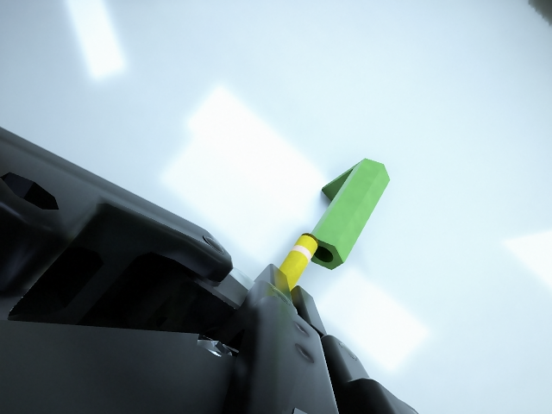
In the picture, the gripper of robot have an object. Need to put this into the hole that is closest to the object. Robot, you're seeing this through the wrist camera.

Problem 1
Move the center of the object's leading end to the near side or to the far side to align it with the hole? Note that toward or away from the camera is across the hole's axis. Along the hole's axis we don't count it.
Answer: Far side
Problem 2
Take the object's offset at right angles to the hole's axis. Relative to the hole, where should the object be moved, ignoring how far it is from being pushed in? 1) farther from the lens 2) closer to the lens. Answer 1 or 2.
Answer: 1
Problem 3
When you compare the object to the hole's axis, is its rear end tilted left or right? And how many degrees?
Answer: 1° right
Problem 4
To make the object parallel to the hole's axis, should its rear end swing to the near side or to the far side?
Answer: Far side
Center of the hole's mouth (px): [322, 254]
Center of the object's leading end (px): [309, 239]
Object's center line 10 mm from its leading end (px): [298, 257]
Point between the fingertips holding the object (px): [270, 305]
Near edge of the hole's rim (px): [326, 248]
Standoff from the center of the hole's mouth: 2 mm
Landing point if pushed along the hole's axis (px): [312, 235]
